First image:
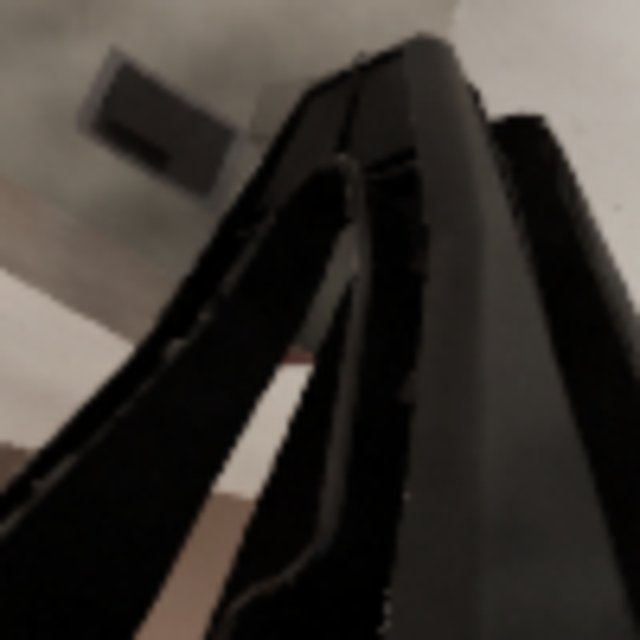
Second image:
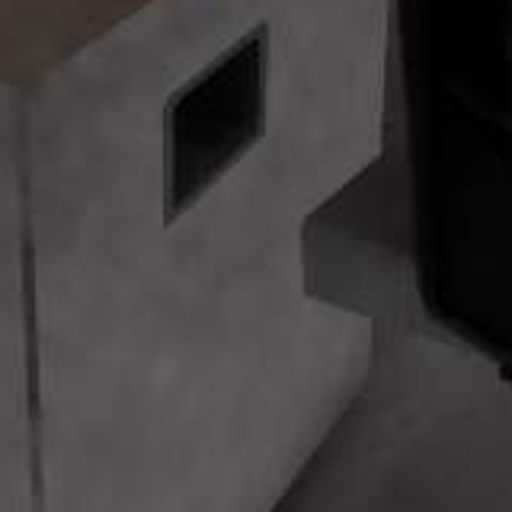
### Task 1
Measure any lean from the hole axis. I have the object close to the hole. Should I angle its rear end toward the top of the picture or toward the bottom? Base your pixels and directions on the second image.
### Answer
Top
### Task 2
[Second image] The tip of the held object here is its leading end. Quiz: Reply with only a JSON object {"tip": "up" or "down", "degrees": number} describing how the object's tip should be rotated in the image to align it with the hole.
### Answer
{"tip": "down", "degrees": 4}
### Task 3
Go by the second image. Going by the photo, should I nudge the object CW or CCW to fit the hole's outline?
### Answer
Nudge it 6° CW.
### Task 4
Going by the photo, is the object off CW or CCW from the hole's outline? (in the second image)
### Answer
It's off 6° CCW.
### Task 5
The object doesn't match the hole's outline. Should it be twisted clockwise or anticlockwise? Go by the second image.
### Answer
clockwise
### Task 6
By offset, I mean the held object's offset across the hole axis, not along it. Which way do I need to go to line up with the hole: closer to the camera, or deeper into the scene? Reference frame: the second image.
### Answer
Deeper into the scene.
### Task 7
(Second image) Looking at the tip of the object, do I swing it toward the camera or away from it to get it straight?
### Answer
Toward
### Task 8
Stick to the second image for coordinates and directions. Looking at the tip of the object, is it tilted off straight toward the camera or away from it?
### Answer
Away
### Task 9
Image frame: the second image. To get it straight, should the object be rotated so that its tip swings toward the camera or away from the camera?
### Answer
Toward the camera
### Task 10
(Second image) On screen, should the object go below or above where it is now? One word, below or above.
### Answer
above
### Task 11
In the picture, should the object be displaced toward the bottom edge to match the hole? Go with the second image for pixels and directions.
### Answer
No
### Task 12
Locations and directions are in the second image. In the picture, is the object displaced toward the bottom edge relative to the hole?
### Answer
Yes
